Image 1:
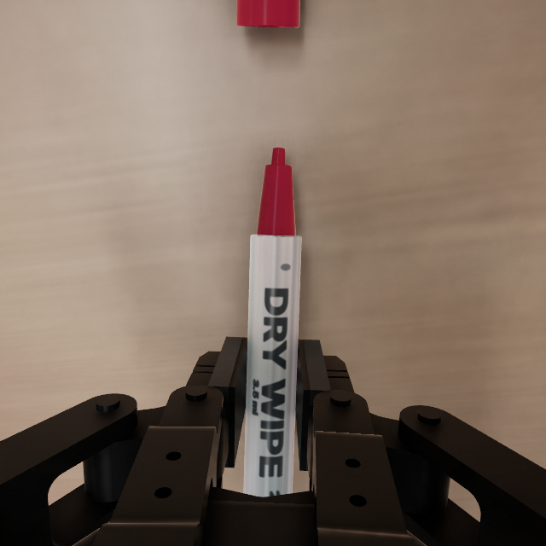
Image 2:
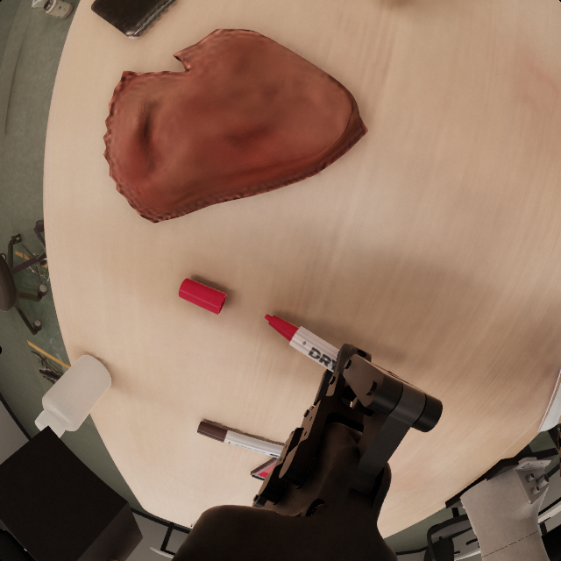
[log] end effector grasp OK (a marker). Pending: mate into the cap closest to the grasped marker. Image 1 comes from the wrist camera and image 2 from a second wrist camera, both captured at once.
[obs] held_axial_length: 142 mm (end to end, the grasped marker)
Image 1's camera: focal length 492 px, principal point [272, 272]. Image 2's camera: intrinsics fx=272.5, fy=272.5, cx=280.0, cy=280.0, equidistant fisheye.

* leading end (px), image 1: [278, 148]
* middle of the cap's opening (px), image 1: [268, 26]
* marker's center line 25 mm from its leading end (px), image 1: [276, 233]
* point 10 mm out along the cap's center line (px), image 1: [267, 67]
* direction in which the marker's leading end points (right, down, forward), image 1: [0.03, -1.00, -0.09]
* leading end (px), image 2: [265, 315]
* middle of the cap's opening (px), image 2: [222, 304]
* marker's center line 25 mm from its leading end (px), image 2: [294, 334]
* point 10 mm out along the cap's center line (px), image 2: [235, 309]
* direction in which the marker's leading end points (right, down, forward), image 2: [-0.82, -0.50, 0.28]
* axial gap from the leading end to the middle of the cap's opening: 32.1 mm
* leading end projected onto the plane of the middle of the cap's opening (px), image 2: [224, 299]
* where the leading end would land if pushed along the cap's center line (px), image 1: [281, 27]
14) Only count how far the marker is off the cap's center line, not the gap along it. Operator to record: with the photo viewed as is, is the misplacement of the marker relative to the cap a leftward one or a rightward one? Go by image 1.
Rightward
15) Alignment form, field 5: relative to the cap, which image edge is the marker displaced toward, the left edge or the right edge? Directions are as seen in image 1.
Right edge
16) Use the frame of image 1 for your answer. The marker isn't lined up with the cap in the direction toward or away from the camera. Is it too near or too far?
Too far
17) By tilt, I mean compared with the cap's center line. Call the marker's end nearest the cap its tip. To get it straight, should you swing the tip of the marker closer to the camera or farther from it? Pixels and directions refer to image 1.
closer
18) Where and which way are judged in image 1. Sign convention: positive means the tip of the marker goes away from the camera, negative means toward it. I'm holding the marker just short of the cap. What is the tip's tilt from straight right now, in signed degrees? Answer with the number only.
21
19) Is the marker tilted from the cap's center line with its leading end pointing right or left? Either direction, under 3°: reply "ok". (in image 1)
ok
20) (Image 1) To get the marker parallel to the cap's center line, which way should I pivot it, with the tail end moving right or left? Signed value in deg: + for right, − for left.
1
